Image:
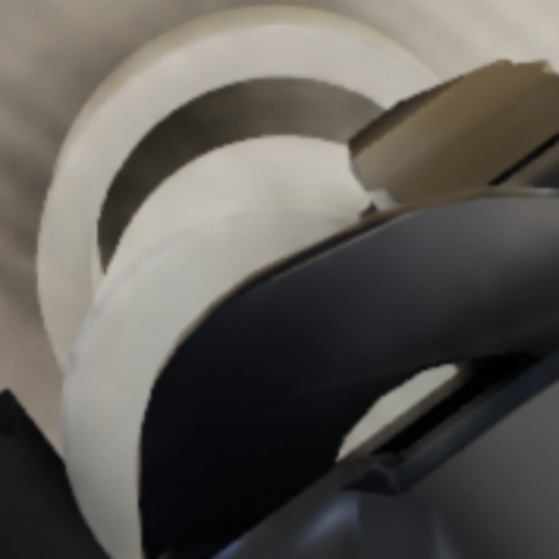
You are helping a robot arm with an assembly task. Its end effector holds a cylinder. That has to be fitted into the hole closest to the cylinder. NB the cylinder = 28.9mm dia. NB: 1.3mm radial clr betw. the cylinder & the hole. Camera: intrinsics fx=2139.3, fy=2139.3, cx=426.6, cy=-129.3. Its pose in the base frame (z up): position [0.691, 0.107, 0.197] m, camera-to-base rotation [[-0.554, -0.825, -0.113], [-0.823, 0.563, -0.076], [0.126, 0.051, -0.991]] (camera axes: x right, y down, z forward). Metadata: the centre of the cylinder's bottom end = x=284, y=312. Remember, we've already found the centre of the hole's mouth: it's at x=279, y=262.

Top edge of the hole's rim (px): x=279, y=75
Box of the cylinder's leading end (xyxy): [104, 135, 462, 488]
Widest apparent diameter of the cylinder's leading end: 359 px
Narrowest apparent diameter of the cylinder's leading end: 351 px
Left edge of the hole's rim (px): x=89, y=268
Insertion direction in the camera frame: [-0.13, -0.05, 0.99]
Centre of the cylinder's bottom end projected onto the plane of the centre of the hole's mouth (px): x=276, y=282
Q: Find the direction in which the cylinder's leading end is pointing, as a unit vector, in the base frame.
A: [-0.05, -0.06, -1.00]
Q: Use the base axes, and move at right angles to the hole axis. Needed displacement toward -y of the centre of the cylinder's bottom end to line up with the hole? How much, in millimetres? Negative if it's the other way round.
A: 1
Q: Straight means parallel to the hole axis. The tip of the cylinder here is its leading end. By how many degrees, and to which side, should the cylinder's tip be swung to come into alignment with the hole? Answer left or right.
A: 4 degrees, left
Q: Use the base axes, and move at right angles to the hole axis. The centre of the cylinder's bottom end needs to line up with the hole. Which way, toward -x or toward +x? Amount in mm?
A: 1 mm +x
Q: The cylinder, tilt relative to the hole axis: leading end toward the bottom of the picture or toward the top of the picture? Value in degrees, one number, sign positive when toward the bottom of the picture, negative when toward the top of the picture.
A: 1
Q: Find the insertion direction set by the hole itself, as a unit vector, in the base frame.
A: [0.00, 0.00, -1.00]
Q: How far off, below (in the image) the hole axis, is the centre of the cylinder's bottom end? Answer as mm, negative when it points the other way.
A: 2
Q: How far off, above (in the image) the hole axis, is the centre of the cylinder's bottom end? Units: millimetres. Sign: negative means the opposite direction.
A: -2
